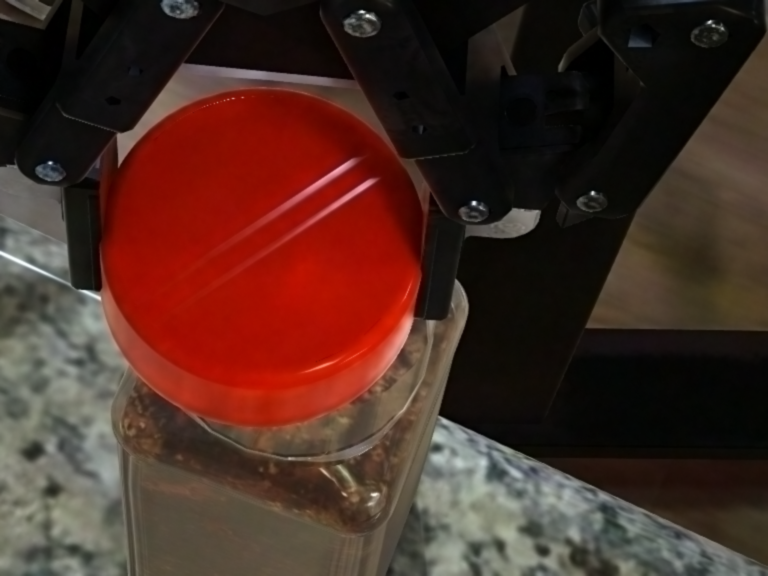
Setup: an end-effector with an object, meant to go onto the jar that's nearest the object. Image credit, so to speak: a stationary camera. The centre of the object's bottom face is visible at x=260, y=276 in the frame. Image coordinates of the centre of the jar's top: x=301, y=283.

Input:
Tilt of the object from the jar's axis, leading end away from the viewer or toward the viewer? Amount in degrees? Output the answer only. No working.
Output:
3° away
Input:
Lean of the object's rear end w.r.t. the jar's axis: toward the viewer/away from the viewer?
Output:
toward
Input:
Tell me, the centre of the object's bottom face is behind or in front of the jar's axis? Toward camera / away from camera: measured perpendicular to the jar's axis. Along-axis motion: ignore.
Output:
in front
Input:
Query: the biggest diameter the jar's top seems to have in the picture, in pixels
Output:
282
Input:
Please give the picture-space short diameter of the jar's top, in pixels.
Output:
256
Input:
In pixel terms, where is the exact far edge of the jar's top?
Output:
x=315, y=157
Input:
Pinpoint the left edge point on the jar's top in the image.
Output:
x=160, y=267
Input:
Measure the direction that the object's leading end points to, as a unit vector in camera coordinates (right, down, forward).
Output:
[-0.08, 0.35, 0.93]
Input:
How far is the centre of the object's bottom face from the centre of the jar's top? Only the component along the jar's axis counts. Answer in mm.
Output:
2 mm
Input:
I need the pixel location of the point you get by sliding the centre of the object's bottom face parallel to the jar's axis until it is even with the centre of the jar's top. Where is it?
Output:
x=259, y=282
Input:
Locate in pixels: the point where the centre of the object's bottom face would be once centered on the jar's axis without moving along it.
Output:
x=302, y=277
